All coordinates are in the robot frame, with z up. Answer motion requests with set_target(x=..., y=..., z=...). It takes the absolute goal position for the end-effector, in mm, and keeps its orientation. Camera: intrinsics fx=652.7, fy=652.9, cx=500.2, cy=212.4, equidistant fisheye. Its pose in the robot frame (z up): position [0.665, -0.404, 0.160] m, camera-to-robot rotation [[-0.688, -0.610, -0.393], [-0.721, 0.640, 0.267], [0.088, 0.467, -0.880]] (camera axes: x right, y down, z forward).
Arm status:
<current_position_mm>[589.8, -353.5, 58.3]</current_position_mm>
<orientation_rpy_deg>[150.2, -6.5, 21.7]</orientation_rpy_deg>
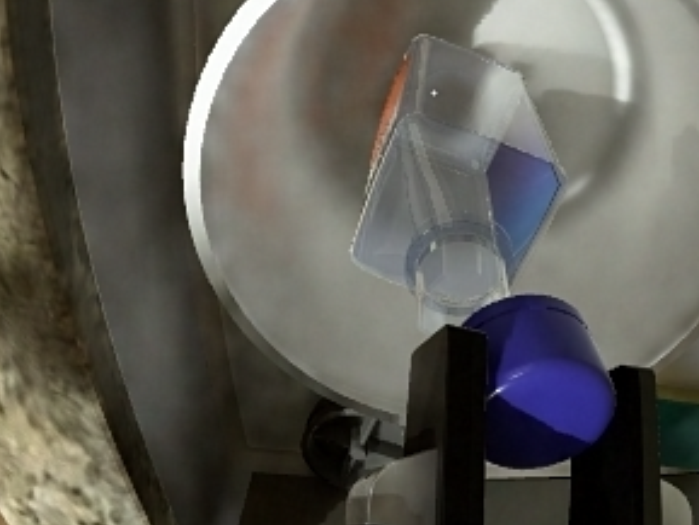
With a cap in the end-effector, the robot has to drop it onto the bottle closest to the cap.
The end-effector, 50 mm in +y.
set_target(x=589.8, y=-303.5, z=58.3)
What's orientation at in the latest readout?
[150.2, -6.5, 21.7]
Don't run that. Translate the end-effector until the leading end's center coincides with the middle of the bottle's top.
set_target(x=590.1, y=-338.1, z=28.5)
